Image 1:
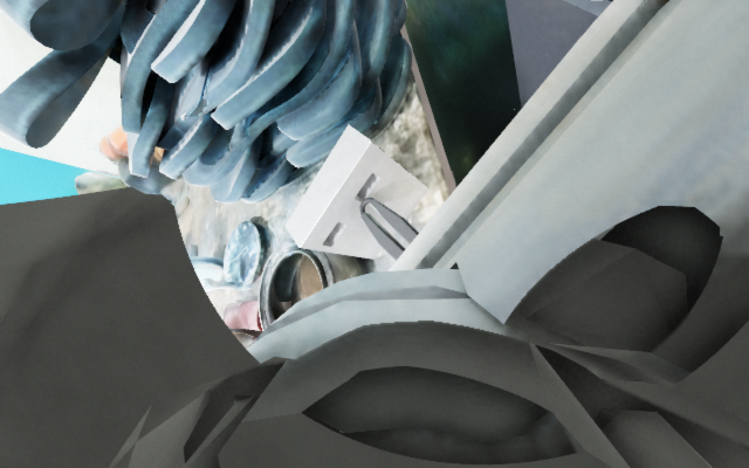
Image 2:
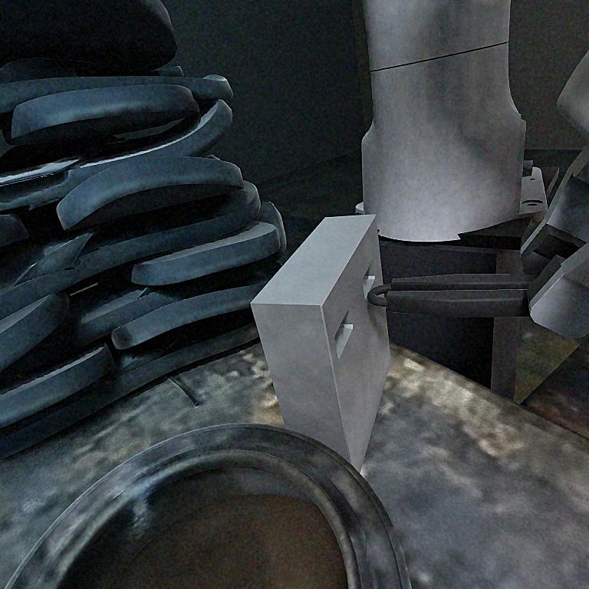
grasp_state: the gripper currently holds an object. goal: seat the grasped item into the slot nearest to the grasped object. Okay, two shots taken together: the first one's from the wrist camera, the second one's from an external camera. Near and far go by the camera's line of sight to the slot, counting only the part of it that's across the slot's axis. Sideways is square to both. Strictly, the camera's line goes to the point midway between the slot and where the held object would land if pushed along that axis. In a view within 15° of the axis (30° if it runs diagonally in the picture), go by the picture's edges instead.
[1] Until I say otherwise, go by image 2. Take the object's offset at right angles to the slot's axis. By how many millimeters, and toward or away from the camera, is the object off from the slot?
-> 7.4 mm toward the camera.
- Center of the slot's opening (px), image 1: [367, 188]
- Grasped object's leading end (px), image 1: [362, 201]
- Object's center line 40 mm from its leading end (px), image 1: [397, 237]
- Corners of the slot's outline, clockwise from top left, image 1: [372, 172], [380, 178], [363, 202], [353, 198]
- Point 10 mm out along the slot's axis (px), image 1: [376, 196]
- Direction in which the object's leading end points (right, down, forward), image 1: [-0.57, -0.61, 0.56]
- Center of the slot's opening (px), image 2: [369, 279]
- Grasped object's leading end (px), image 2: [367, 295]
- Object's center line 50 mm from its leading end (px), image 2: [497, 294]
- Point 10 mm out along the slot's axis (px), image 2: [391, 279]
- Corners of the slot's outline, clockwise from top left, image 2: [372, 258], [375, 278], [364, 301], [362, 280]
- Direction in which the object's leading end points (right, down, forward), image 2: [-0.91, 0.00, 0.42]
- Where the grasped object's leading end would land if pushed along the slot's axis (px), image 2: [364, 295]
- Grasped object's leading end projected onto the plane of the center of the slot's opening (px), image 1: [361, 201]
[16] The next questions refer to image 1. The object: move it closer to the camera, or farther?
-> Closer
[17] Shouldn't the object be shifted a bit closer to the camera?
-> Yes
